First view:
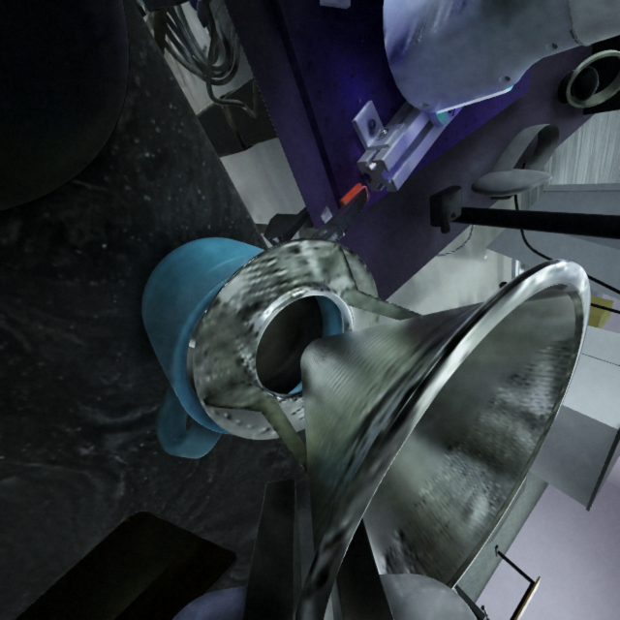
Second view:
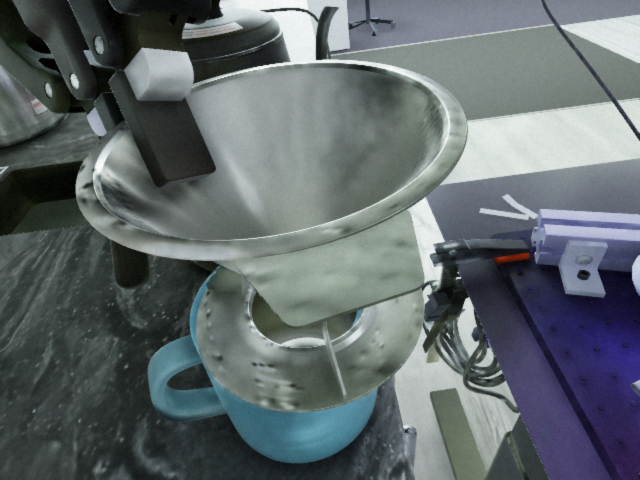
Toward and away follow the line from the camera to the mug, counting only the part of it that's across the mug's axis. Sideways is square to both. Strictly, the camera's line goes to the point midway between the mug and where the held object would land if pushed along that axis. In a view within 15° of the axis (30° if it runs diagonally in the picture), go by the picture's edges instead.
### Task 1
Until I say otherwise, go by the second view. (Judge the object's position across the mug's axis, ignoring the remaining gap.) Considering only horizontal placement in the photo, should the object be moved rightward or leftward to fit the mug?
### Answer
It should be moved leftward.
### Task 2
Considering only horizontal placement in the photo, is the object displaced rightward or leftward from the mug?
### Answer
It's displaced rightward.
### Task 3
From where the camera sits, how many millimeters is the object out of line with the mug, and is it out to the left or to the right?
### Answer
12 mm, to the right
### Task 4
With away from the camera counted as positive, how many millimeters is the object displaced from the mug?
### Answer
-8 mm
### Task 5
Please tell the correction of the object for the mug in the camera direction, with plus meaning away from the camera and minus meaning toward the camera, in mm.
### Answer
+8 mm
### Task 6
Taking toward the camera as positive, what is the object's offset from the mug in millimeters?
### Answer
8 mm
